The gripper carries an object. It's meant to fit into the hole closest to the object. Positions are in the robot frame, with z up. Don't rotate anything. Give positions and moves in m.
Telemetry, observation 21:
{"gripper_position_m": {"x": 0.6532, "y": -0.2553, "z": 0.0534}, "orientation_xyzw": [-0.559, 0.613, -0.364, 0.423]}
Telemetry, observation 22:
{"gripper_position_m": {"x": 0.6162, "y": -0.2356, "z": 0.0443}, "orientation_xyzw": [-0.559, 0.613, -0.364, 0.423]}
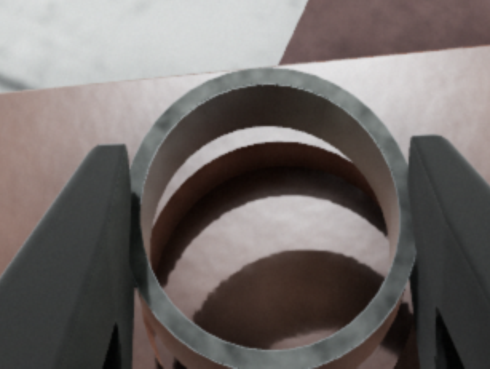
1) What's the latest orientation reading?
[-0.559, 0.613, -0.364, 0.423]

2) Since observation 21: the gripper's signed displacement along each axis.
{"x": -0.0370, "y": 0.0197, "z": -0.0091}

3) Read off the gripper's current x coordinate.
0.6162 m

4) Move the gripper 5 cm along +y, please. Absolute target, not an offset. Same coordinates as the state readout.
{"x": 0.6162, "y": -0.1856, "z": 0.0443}
